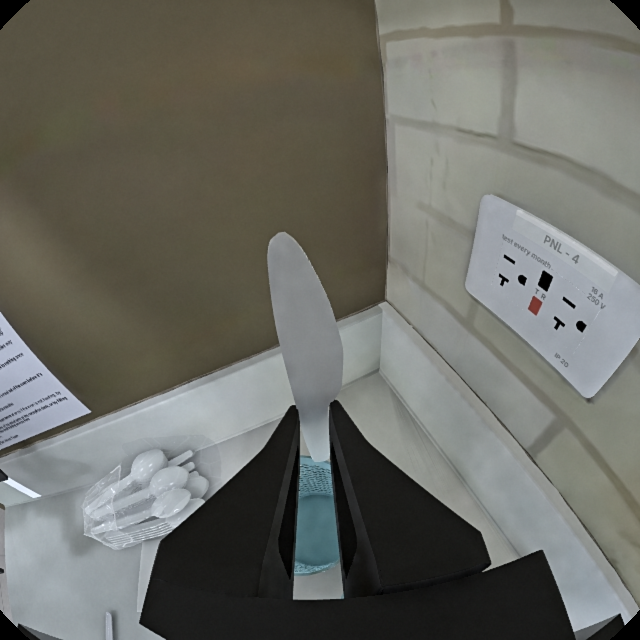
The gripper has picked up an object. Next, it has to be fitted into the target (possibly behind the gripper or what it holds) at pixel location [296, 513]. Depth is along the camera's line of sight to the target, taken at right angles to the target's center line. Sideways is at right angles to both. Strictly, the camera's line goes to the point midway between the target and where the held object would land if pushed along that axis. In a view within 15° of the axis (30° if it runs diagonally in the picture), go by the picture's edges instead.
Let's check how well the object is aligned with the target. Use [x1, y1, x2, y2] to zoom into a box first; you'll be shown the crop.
[170, 340, 450, 620]
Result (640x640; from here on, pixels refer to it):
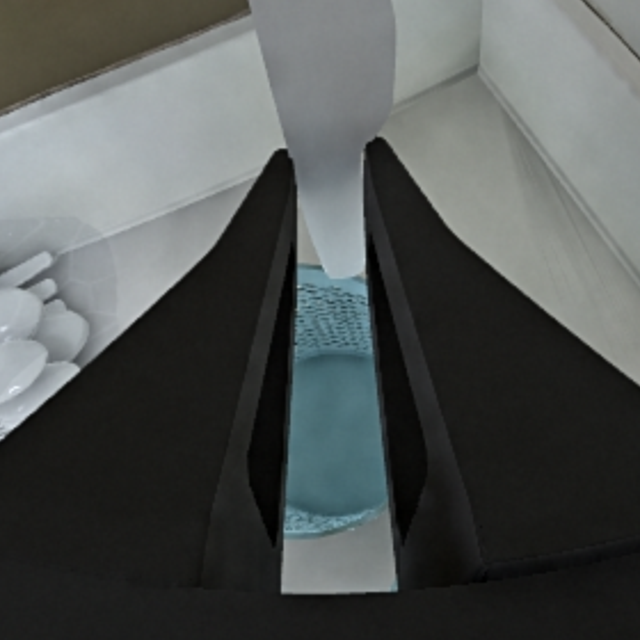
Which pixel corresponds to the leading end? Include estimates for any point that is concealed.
(345, 274)
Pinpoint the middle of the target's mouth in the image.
(290, 397)
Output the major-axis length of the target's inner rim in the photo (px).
283
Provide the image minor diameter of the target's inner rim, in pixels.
263
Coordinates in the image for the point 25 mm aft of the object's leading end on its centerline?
(343, 253)
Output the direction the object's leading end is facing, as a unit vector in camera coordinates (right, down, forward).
[0.03, 0.63, 0.77]
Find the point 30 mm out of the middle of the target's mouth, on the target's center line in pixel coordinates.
(269, 380)
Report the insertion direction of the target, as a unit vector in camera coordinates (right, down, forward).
[0.11, 0.72, 0.69]
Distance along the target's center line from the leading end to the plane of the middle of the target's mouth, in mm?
Can't tell exactly when looking along the axis: about 8 to 31 mm. A side view would settle it.
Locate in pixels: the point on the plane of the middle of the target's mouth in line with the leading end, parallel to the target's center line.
(355, 302)
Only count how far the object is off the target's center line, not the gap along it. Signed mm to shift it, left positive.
33.6 mm
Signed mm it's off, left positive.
-33.6 mm
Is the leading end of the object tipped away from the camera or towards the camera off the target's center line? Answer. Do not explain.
away
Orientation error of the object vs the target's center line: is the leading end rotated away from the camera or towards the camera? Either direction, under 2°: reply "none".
away
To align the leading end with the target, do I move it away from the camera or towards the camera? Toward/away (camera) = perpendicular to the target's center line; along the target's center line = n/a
towards
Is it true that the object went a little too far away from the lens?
Yes
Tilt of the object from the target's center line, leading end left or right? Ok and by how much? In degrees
1° left
